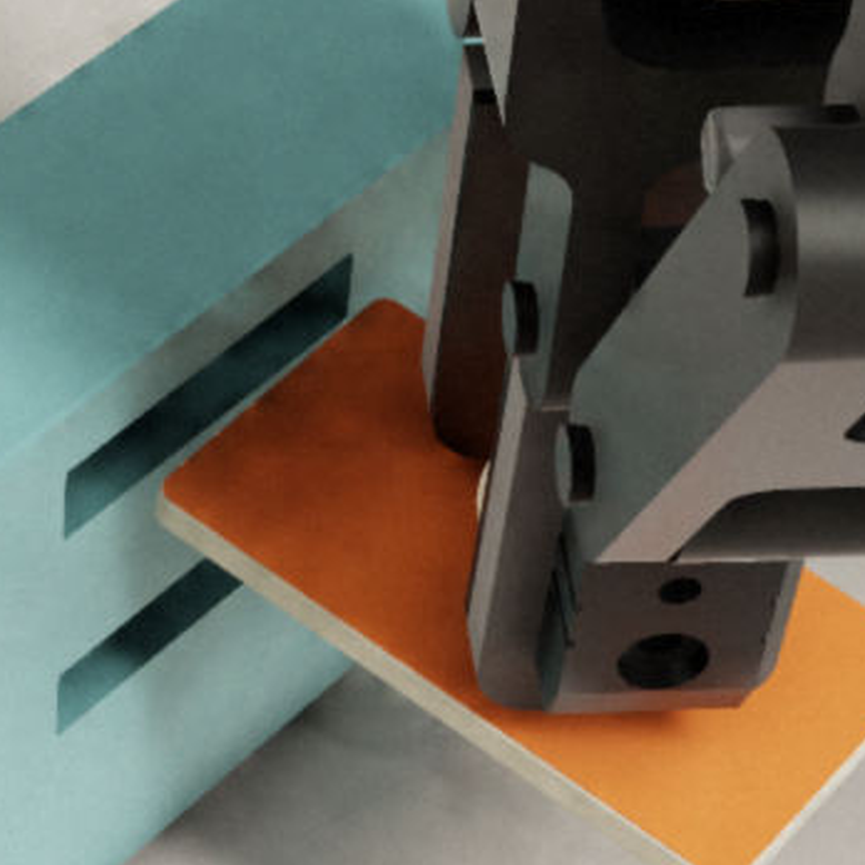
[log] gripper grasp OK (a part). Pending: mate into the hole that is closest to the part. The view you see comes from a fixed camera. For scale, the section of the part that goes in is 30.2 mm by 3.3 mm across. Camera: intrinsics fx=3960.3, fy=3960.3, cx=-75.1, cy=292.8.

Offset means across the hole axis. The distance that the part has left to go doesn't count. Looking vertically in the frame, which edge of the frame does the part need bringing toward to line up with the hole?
The bottom edge
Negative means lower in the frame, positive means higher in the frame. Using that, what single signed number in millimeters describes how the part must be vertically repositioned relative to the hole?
-1.9 mm
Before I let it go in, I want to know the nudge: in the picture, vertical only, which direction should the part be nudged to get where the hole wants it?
Down
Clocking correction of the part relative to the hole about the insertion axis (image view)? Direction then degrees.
CCW 2 deg
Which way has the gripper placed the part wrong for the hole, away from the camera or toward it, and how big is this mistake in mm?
Away from the camera, 3.1 mm.
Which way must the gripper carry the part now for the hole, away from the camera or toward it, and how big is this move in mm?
Toward the camera, 3.1 mm.
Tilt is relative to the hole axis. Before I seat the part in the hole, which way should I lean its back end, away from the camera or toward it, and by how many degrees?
Toward the camera, by 6 degrees.
